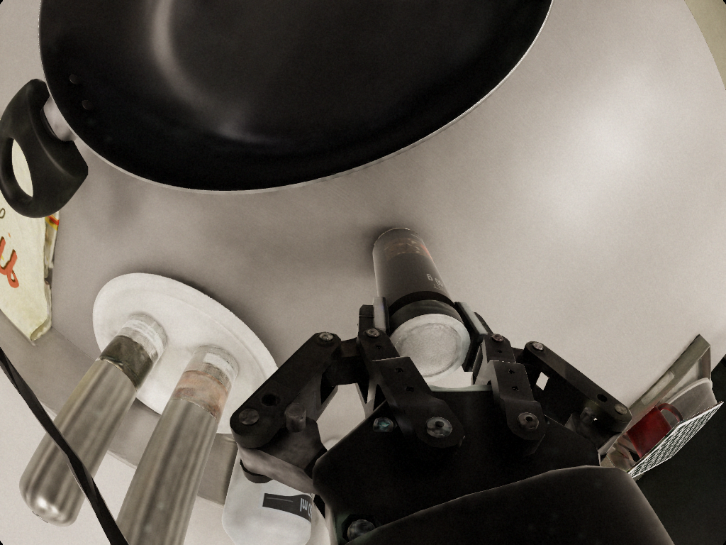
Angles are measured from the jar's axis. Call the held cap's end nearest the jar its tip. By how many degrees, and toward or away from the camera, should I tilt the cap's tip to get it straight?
4 degrees, toward the camera.
